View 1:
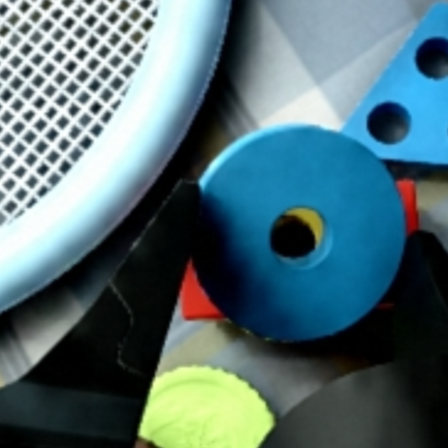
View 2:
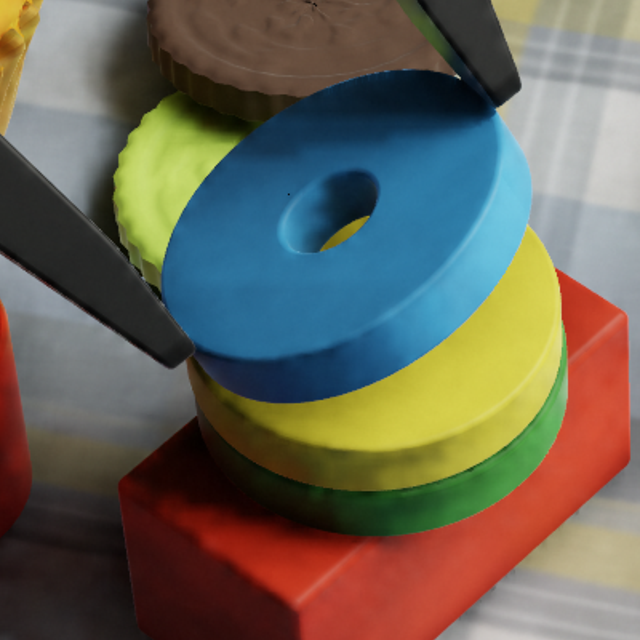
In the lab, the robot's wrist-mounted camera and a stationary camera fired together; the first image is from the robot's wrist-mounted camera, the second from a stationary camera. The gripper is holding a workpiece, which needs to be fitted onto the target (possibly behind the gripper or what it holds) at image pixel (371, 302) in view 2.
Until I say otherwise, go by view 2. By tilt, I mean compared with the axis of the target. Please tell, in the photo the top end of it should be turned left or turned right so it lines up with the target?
right
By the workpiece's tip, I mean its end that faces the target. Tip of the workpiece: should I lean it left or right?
Left.
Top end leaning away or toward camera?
away
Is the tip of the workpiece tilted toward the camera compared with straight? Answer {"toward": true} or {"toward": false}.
{"toward": true}
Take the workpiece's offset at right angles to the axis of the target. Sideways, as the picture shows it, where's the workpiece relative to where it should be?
Too far left
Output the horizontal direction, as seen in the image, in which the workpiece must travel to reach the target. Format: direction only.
right
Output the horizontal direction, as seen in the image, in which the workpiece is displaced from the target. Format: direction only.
left
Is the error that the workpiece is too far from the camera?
No
